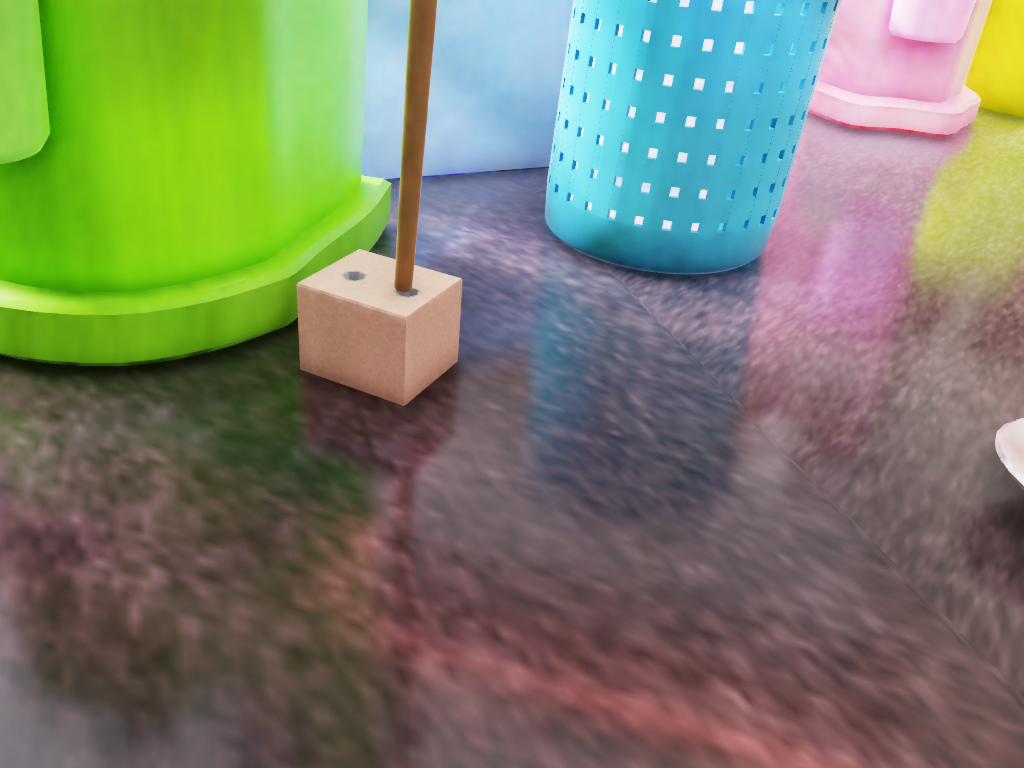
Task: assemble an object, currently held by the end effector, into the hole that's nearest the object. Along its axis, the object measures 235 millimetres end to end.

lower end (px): (403, 288)
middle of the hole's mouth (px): (407, 291)
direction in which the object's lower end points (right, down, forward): [-0.13, 0.84, 0.53]
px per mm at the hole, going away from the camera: 1.8

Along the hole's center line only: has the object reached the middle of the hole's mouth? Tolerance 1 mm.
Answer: yes
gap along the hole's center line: 0 mm
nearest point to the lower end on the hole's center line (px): (407, 290)
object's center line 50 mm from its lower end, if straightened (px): (408, 78)
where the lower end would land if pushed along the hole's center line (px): (403, 289)

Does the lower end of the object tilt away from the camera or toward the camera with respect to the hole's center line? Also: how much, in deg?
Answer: away, 2 deg

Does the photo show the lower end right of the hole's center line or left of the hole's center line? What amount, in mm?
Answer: left, 1 mm

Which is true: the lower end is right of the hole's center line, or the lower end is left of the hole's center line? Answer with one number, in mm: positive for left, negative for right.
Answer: 1

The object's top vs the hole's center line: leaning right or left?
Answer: right

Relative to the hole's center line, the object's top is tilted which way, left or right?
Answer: right

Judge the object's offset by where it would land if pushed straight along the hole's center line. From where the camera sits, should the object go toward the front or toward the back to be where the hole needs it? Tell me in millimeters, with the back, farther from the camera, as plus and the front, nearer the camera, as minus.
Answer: -1 mm

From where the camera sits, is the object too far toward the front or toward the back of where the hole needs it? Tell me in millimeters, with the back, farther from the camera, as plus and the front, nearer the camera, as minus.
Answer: +1 mm
